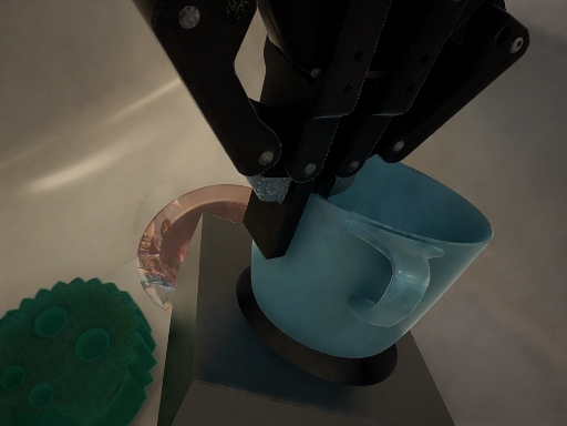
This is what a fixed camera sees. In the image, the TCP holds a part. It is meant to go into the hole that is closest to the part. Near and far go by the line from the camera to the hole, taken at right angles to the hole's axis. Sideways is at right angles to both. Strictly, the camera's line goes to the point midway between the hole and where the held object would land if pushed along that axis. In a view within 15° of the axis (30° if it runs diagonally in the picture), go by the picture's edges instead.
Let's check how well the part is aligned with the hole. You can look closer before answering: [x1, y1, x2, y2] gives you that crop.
[130, 76, 480, 426]
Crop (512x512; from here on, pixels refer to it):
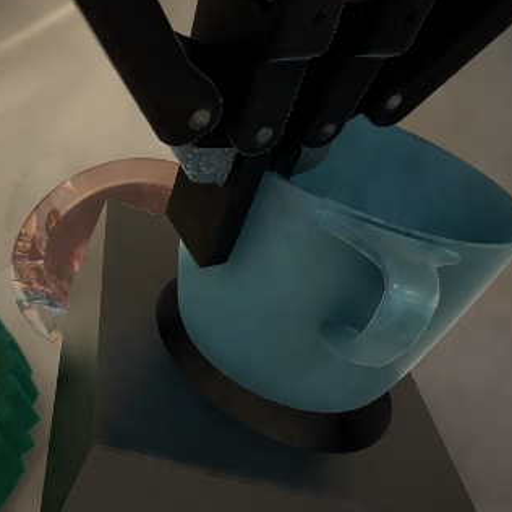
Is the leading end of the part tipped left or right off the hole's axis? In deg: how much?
5 degrees right
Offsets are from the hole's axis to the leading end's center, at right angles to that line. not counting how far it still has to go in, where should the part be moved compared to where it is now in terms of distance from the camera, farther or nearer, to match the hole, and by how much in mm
farther, 4.8 mm
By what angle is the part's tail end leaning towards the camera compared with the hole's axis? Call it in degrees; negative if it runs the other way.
-1
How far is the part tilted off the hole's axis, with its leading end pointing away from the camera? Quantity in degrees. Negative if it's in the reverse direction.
-1
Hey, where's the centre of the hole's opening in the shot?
(275, 350)
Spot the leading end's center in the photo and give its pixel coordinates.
(279, 341)
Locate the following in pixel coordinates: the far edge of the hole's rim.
(305, 299)
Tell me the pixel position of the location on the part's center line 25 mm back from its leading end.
(309, 273)
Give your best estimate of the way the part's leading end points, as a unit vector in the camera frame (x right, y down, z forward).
[-0.33, 0.87, 0.37]
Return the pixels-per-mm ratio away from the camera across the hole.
1.7
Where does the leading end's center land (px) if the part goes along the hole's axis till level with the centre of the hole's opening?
(270, 356)
